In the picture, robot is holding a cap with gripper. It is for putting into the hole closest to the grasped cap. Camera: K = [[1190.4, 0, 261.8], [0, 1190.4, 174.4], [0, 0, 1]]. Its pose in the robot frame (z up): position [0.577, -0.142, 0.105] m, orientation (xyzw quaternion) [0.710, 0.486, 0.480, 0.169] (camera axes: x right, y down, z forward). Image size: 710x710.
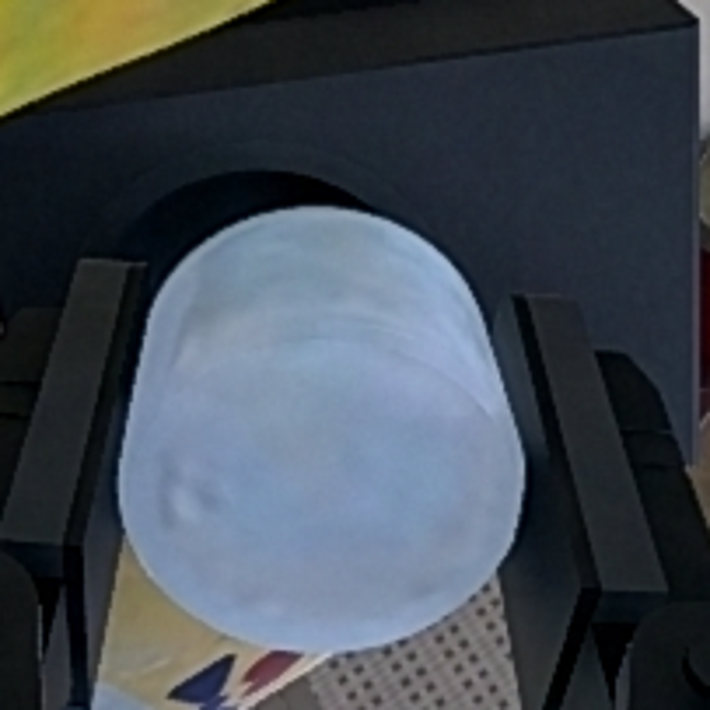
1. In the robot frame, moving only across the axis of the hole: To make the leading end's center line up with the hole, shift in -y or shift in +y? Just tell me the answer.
-y

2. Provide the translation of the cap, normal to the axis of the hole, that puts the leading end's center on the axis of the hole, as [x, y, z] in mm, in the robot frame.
[0.3, -5.4, -2.7]

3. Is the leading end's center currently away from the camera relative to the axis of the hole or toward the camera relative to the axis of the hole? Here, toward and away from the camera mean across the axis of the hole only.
toward

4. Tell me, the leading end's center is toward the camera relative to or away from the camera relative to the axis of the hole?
toward

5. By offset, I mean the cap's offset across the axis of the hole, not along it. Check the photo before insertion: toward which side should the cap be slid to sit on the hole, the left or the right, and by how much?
The left, 6.0 mm

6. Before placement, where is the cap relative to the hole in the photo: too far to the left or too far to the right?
It's too far to the right.

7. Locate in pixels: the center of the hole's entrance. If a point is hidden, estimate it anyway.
[260, 322]

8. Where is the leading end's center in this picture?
[313, 356]

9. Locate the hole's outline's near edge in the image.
[255, 169]

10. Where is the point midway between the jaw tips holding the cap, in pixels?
[319, 380]

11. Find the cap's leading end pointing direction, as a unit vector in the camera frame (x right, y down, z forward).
[0.01, -0.40, 0.92]

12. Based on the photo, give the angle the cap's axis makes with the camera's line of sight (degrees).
32.5

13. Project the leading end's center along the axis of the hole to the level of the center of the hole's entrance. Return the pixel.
[311, 315]
